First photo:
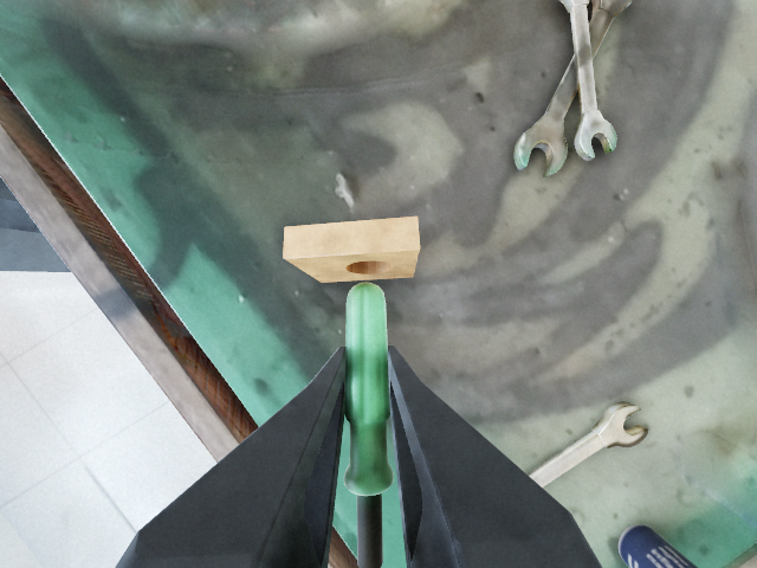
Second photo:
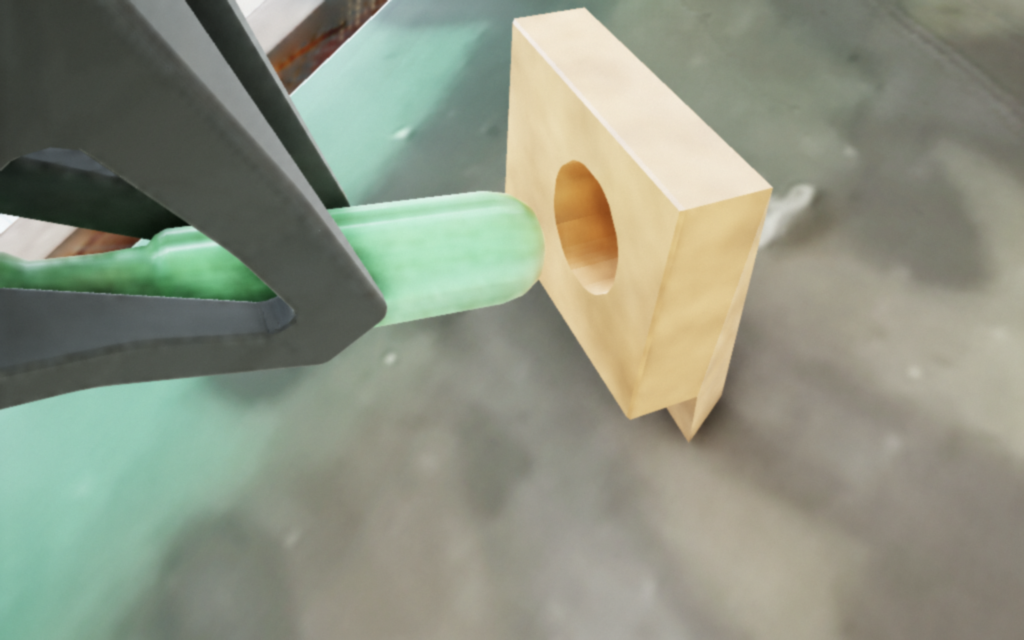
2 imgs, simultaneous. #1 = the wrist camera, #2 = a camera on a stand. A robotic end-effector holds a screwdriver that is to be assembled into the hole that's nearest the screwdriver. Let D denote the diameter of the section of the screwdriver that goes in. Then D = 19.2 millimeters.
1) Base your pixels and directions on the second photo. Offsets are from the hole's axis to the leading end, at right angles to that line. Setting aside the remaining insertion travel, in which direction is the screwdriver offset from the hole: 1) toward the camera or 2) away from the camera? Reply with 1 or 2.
2
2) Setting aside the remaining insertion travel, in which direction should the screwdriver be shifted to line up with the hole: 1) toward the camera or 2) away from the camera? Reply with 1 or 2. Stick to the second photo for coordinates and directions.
1
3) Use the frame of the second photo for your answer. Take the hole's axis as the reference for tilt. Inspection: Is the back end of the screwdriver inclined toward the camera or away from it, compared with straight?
The back end is inclined 5° toward the camera.
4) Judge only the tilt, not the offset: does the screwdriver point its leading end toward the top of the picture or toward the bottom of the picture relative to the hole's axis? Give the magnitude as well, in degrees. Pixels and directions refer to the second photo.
5 deg down
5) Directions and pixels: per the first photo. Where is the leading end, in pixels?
[365, 284]
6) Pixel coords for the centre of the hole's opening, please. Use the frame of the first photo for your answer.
[369, 268]
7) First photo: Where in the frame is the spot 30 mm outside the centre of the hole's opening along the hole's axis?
[371, 328]
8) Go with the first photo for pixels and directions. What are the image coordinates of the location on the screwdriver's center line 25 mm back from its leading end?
[366, 333]
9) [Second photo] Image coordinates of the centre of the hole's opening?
[583, 229]
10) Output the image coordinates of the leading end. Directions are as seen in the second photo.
[536, 241]
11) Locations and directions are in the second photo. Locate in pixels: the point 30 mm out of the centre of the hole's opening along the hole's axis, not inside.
[418, 270]
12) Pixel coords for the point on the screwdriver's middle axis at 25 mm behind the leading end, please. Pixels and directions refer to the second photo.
[399, 262]
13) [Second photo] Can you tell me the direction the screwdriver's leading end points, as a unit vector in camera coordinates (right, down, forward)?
[0.90, -0.18, 0.39]
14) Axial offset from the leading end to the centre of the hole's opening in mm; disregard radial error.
8 mm
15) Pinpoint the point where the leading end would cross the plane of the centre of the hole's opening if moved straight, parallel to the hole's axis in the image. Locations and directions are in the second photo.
[576, 231]
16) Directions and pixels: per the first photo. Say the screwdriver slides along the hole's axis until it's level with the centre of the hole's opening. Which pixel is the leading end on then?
[365, 269]
